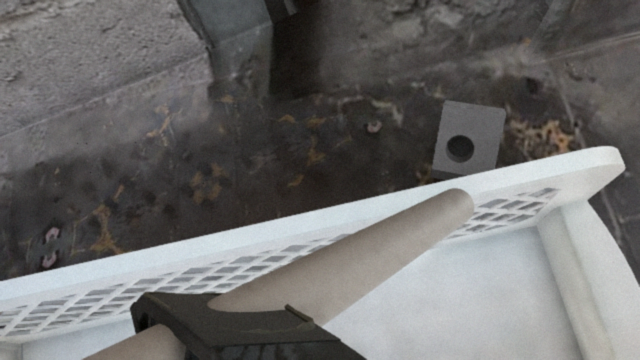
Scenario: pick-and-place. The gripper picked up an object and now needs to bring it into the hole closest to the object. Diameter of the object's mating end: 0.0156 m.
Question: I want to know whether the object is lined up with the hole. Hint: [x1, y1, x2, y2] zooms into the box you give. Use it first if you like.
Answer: [350, 110, 540, 300]
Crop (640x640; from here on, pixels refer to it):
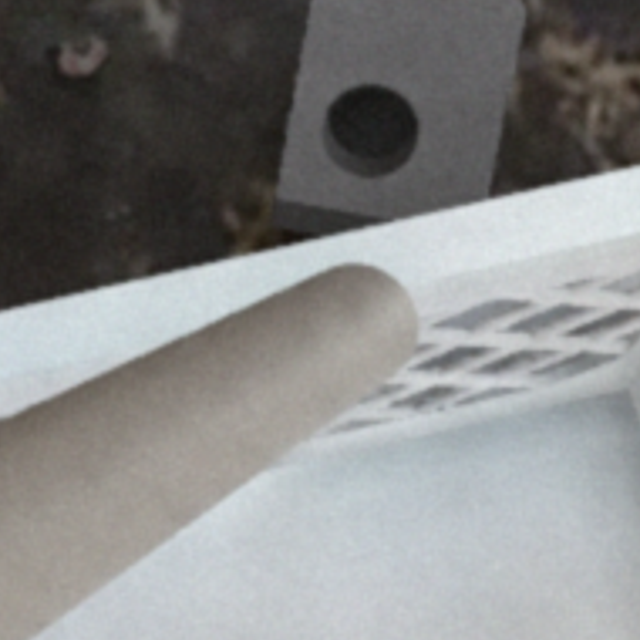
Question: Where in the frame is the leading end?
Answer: (356, 324)
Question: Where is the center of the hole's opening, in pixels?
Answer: (369, 131)
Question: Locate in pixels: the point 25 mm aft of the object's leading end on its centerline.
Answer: (297, 359)
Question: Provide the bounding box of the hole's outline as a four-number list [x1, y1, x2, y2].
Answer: [321, 84, 418, 177]
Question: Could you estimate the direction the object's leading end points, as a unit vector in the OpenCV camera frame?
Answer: [0.48, -0.12, 0.87]
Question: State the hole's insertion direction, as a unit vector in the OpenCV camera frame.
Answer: [0.27, -0.23, 0.94]
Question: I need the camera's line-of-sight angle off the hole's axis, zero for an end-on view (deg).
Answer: 10
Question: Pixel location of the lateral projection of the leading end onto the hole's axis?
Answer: (338, 299)
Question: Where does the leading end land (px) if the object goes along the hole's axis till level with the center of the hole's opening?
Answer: (382, 148)
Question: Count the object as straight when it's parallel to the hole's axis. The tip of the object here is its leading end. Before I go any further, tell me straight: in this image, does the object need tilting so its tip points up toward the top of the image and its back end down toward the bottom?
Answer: Yes
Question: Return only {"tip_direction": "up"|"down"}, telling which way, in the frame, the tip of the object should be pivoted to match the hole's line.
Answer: {"tip_direction": "up"}
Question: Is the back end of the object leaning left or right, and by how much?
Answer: Left, 13°
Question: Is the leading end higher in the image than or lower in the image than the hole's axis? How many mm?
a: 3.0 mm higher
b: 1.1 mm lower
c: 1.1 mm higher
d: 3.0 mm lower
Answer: d
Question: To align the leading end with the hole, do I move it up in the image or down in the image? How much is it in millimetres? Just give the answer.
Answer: 3.0 mm up
